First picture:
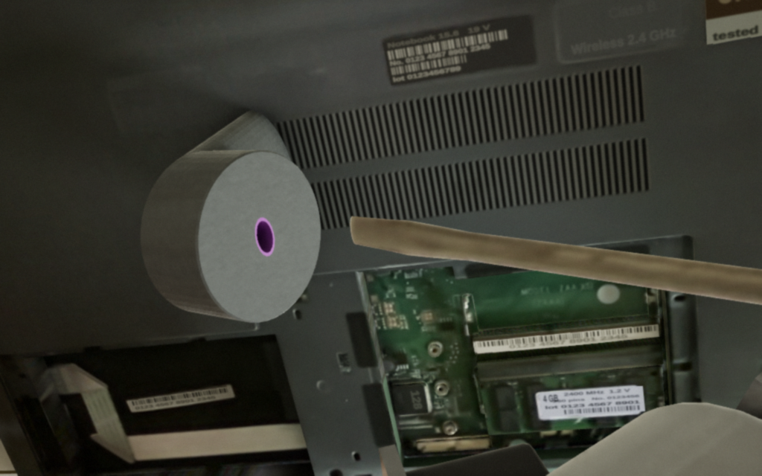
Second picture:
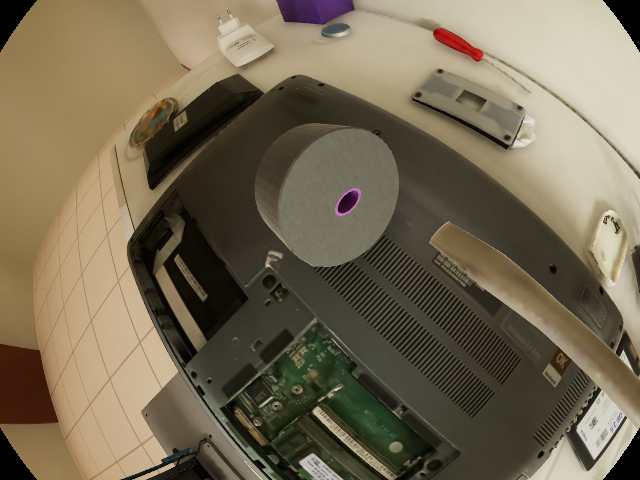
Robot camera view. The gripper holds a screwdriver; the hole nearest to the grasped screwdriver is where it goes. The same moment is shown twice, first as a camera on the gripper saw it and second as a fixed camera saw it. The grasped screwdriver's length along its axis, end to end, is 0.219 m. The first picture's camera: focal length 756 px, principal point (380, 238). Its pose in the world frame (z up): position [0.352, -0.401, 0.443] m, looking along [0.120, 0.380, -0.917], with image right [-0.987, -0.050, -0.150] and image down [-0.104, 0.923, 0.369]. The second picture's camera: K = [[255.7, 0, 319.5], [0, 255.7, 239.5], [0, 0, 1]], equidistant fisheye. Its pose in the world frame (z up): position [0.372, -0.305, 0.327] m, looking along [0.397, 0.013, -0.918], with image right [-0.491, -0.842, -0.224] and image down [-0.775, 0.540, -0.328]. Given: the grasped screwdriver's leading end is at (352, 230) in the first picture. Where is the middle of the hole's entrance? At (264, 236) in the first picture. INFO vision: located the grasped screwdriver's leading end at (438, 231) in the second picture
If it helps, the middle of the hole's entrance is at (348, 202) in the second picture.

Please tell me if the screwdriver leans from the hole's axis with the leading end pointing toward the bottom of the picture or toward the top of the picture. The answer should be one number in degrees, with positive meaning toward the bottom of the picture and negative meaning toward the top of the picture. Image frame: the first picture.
-3
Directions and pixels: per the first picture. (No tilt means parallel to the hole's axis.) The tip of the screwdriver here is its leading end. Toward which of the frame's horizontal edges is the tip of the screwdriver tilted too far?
Toward the top edge
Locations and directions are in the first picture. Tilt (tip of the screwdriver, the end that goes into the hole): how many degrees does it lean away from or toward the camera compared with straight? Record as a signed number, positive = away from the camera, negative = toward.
-4°
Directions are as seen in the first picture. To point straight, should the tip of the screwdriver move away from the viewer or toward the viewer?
away
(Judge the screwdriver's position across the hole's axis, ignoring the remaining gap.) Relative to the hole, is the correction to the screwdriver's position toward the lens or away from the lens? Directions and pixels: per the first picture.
Away from the lens
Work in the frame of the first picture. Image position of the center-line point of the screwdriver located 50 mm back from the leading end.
(541, 254)
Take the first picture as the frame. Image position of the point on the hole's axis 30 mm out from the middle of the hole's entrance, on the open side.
(348, 243)
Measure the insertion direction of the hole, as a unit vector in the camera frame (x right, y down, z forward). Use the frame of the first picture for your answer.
[-0.80, -0.06, 0.59]
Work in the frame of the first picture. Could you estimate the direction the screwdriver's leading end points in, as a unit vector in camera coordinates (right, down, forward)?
[-0.84, -0.11, 0.53]
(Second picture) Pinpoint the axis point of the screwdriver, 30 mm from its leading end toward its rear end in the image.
(541, 306)
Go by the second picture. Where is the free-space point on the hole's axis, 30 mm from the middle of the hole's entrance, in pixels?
(419, 240)
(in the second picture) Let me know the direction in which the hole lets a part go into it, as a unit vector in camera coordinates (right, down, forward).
[-0.50, -0.42, 0.76]
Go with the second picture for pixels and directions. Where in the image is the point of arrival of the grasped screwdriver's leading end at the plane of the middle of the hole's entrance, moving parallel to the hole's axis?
(356, 191)
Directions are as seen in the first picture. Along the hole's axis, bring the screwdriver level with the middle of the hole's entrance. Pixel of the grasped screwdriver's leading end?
(259, 223)
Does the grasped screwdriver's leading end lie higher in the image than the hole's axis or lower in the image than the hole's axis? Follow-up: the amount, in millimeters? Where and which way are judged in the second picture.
higher, 4.1 mm
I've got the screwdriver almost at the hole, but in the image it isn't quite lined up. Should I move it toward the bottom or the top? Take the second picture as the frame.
bottom
